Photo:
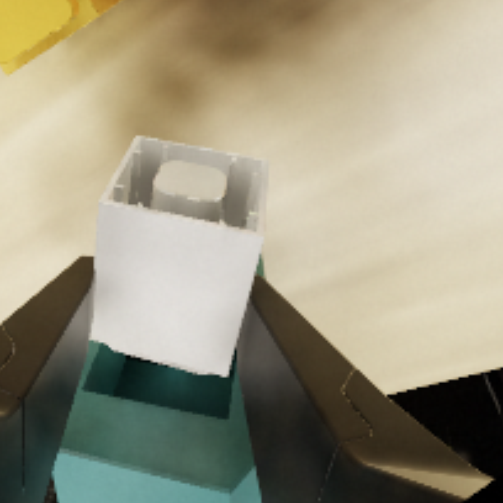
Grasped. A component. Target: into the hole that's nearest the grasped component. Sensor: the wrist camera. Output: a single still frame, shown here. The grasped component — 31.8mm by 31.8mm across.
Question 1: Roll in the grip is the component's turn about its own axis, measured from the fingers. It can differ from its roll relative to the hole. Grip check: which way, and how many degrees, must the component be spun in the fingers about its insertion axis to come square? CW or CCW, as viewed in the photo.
CCW 10°
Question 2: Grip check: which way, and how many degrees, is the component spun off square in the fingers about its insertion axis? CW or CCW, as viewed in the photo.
CW 10°
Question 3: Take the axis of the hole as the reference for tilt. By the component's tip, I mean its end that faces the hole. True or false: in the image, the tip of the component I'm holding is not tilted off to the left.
False
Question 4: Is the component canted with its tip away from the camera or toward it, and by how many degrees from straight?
Tip away from the camera, 3°
